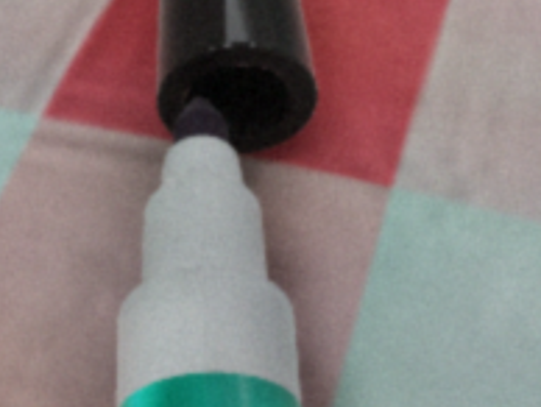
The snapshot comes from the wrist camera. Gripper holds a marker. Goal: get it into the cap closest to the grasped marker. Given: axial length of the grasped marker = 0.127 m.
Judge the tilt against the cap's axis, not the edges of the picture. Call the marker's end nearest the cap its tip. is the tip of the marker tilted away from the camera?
yes
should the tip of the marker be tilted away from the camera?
no
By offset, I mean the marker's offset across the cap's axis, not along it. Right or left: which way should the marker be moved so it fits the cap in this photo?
right
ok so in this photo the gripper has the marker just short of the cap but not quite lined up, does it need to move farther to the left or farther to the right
farther to the right
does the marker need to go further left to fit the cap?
no
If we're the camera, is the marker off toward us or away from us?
toward us
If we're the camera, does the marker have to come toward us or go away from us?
away from us
